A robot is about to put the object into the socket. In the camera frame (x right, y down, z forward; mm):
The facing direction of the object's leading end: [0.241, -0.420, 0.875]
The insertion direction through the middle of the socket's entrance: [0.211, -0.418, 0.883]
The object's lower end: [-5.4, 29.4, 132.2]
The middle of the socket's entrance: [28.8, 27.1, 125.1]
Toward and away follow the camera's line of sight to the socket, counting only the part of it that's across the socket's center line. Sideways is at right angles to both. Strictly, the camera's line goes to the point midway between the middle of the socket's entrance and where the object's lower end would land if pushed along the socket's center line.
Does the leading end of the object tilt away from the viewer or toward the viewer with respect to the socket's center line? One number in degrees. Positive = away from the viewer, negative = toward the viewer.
-1

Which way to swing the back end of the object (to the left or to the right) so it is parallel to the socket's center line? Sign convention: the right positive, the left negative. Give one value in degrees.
+2

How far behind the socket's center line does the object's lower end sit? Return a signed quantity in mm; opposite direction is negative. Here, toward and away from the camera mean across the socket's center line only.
+9.6

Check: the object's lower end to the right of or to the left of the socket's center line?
left
